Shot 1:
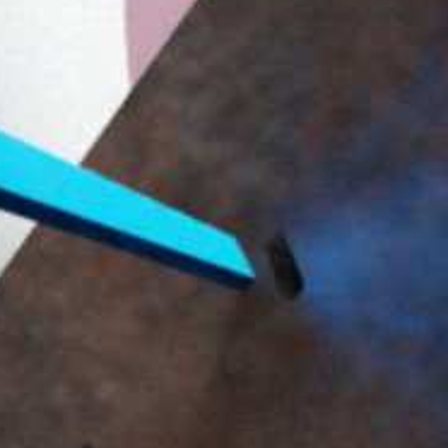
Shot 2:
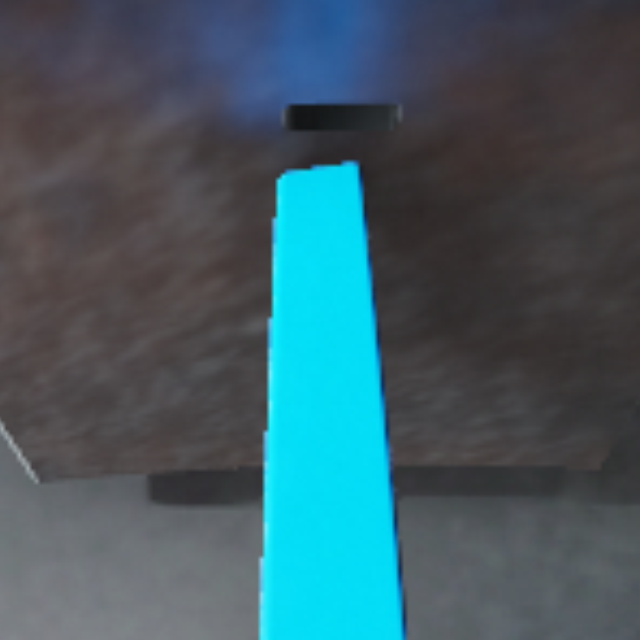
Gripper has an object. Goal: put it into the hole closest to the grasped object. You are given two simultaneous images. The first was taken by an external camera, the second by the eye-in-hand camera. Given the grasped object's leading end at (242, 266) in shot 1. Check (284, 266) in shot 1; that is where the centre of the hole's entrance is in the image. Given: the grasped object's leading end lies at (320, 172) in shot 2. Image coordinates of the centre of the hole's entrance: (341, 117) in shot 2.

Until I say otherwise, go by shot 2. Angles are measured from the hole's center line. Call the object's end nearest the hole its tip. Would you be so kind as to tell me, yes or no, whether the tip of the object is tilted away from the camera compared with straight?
Yes

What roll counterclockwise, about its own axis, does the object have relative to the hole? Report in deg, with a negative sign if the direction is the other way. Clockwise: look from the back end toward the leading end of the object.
1

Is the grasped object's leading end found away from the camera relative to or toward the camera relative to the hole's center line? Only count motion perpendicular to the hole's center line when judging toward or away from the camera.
Away

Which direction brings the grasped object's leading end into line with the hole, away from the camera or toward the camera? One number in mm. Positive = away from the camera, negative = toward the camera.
-2.9
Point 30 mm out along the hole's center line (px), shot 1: (49, 215)
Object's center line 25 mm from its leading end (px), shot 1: (69, 197)
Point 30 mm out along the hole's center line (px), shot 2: (353, 473)
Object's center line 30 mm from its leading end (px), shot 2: (330, 504)
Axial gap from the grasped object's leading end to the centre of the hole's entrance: 3.4 mm
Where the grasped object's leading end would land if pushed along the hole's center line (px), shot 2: (319, 138)
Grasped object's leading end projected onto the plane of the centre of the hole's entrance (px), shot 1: (264, 271)

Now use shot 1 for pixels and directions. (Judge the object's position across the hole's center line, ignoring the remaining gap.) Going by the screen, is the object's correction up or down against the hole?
The correction is up on the screen.

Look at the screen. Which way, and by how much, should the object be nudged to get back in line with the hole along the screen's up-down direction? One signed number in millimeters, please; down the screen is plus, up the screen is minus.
-1.0 mm
